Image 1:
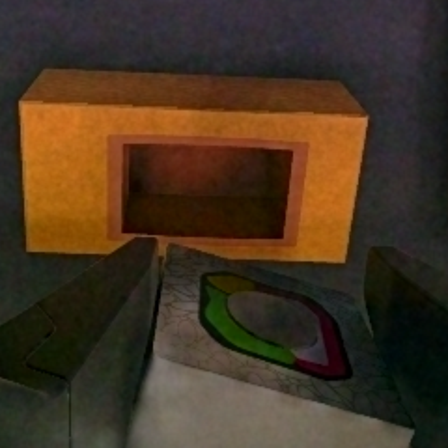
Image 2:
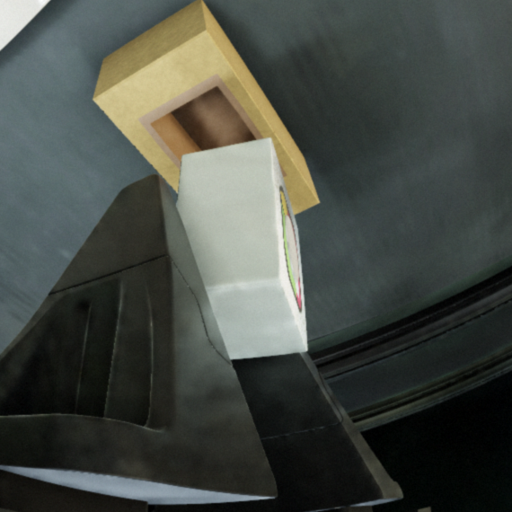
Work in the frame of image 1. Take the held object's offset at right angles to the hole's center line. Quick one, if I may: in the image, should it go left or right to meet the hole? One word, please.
left
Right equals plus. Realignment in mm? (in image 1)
-5 mm
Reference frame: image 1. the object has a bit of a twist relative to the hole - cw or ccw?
cw
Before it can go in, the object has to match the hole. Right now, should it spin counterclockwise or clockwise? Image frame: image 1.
counterclockwise
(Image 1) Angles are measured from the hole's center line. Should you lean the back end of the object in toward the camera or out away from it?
away
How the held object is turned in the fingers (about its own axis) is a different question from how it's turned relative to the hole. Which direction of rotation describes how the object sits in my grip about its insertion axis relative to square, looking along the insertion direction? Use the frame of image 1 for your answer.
Clockwise
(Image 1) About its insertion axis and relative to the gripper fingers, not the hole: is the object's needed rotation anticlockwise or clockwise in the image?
anticlockwise
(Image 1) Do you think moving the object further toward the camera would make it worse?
No
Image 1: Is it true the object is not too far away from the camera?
No
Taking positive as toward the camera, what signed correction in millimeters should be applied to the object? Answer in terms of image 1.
+10 mm
